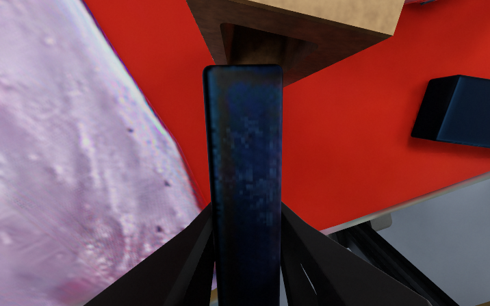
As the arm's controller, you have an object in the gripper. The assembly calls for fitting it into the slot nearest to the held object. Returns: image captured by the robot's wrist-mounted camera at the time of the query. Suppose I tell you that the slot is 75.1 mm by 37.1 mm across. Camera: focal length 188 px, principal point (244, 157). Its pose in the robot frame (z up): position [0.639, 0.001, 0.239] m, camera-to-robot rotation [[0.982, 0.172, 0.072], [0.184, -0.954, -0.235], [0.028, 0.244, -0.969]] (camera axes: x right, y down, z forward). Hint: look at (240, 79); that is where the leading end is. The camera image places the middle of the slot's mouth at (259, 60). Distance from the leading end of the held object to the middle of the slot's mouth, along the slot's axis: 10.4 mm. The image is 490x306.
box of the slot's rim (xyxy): [218, 20, 322, 78]
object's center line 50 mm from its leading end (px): (243, 163)
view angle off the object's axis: 80°
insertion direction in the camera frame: [0.18, -0.95, -0.23]
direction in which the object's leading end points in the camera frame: [-0.03, -0.98, -0.21]
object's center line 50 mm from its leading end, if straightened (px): (226, 161)
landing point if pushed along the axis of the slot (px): (244, 60)

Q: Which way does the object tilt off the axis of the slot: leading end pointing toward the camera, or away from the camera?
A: away

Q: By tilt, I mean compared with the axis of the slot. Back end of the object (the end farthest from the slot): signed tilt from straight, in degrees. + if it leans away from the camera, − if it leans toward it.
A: -2°

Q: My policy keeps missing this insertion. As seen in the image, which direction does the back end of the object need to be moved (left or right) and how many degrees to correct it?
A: Left, 12 degrees

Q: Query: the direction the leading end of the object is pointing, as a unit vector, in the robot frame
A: [-0.21, 0.98, -0.03]

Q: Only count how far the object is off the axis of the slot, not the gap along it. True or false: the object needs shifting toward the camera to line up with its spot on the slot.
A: True

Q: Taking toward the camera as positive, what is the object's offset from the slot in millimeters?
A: -5.7 mm

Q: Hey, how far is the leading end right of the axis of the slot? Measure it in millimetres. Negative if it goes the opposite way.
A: -8.3

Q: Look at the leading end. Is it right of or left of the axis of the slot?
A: left

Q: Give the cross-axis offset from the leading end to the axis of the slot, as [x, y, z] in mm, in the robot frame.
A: [8.2, 0.0, 5.8]

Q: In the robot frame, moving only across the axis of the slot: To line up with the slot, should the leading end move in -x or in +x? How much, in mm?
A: +x, 8.2 mm
